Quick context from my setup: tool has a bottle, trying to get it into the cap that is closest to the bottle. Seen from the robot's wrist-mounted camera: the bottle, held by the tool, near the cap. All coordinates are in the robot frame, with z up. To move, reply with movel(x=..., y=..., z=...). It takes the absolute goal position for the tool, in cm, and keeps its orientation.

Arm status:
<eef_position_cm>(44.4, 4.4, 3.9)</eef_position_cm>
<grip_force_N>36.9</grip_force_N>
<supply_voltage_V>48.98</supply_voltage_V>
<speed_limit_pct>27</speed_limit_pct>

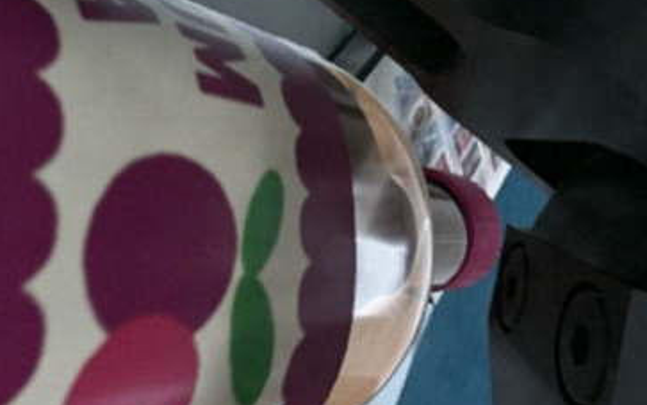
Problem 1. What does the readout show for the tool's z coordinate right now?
3.9 cm
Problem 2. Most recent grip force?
36.9 N
